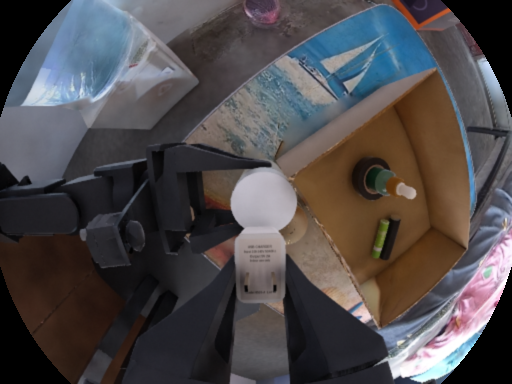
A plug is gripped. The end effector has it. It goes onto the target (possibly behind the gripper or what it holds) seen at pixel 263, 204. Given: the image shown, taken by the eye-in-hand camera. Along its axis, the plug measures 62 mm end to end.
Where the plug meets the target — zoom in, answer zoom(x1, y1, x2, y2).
zoom(130, 144, 370, 384)
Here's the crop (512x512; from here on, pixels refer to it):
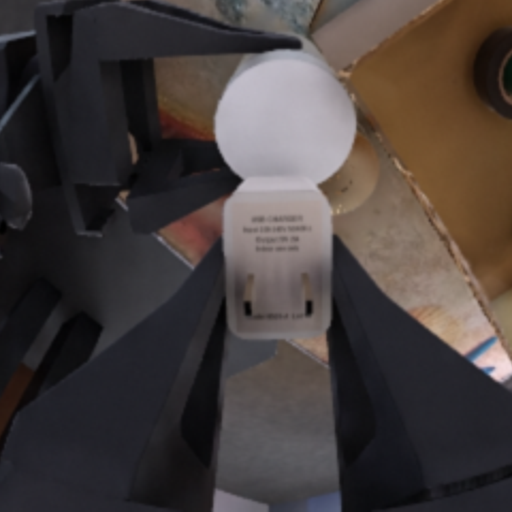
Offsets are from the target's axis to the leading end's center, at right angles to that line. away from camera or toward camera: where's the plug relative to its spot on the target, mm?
away from camera, 34 mm
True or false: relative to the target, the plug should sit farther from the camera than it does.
False
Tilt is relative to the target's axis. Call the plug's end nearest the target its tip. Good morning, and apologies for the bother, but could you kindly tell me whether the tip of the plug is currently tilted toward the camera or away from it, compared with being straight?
Away
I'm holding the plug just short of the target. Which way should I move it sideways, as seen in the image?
Right.
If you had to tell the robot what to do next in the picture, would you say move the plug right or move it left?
I'd say move it right.
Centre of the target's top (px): (285, 130)
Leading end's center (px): (277, 229)
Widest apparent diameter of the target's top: 141 px
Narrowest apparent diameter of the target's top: 132 px
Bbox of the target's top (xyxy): [215, 59, 355, 192]
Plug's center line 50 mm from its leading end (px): (278, 273)
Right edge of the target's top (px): (356, 128)
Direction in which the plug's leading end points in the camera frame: [0.02, 0.11, 0.99]
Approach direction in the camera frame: [0.02, -0.27, 0.96]
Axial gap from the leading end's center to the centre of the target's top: 11 mm
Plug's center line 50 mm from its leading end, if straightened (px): (277, 335)
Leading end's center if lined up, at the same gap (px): (286, 142)
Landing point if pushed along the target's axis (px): (277, 213)
